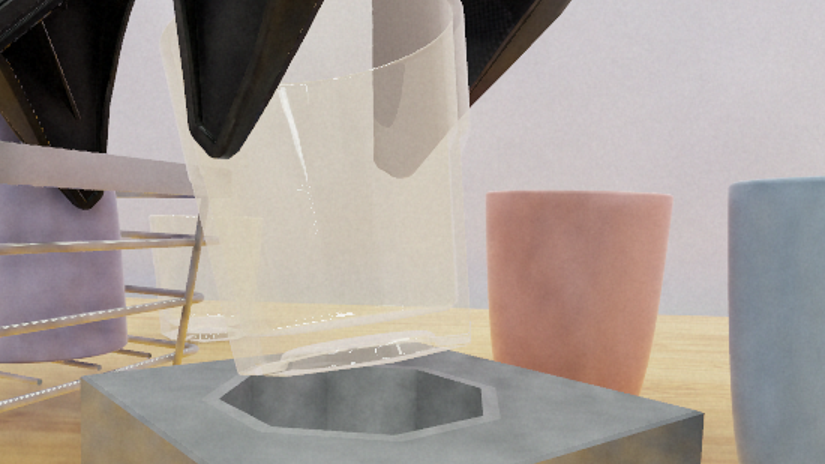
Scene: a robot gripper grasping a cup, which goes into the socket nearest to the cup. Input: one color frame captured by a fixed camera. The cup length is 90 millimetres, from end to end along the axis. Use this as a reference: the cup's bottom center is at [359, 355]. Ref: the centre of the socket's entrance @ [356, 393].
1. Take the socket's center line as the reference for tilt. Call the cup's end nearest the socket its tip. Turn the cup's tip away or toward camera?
away

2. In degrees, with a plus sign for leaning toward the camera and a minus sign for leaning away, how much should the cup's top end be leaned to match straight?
+6°

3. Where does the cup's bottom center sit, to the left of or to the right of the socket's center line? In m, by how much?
0.0006 m right

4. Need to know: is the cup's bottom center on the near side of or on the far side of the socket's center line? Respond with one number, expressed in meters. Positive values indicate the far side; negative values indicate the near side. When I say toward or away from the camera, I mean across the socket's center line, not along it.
0.0000

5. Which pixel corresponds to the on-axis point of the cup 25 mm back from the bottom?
[346, 266]

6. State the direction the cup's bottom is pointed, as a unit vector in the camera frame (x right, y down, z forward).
[0.14, 0.99, -0.02]

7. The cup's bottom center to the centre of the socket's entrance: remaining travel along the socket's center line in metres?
0.0108 m

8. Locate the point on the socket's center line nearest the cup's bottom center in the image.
[357, 355]

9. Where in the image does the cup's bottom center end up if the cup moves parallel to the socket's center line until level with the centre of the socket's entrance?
[358, 393]

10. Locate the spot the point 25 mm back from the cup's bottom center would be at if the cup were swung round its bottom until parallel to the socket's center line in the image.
[361, 265]

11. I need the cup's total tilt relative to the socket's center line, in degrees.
12
